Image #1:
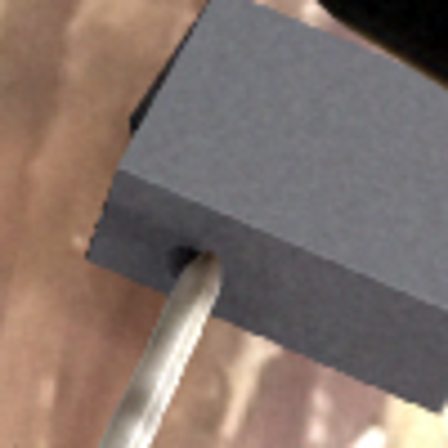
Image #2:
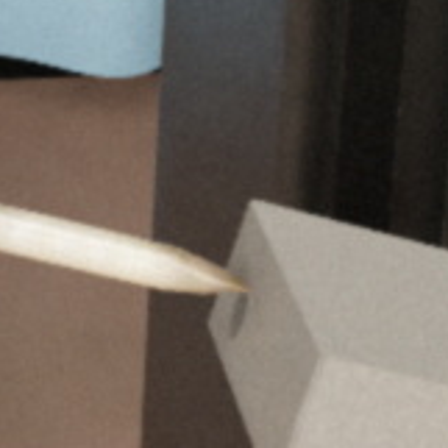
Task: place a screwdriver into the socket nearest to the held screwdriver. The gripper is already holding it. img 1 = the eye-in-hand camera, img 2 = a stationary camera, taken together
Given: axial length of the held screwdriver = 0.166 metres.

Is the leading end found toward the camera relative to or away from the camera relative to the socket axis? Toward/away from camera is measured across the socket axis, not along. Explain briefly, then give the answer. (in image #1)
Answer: Image #1: leading end at (213, 254), socket at (187, 265)
Image #2: leading end at (246, 287), socket at (238, 314)
Let g be the gap along the axis, d the offset away from image #1's camera, and s the offset to the right in image #1
s ≈ 2.2 mm
In image #1 it looks -2.5 mm out along the axis: 0.66 g + 0.75 d - 0.01 s = -2.5
In image #2 it looks -0.1 mm out along the axis: 0.97 g + 0.09 d - 0.23 s = -0.1
Solving: g = 0.8 mm, d = -4.0 mm
So: toward
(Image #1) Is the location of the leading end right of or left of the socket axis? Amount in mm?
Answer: right, 2.2 mm
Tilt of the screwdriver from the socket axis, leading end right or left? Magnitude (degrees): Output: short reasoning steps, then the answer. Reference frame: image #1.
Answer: Leading end at (213, 254)
20 mm back along its center line: (161, 364)
If it were straight, that would be at (162, 362)
The difference has a component of 0.8 px left
At about 9.18 px/mm, that's 0.8 / 9.18 = 0.1 mm
Its back end leans asin(0.1 / 20) = 0° that way
So: 0°
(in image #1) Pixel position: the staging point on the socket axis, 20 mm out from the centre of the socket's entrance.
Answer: (135, 373)
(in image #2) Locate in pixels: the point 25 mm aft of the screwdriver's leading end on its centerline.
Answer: (26, 233)
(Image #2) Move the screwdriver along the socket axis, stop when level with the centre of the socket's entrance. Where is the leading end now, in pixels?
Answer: (253, 288)
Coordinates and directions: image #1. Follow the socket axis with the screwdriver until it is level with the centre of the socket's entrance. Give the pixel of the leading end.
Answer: (215, 249)
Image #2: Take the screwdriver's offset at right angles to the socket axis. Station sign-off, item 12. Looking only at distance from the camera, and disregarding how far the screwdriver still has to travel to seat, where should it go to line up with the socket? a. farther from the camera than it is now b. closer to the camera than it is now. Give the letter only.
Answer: a
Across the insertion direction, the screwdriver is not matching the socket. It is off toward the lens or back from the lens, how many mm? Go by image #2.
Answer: Toward the lens, 3.5 mm.
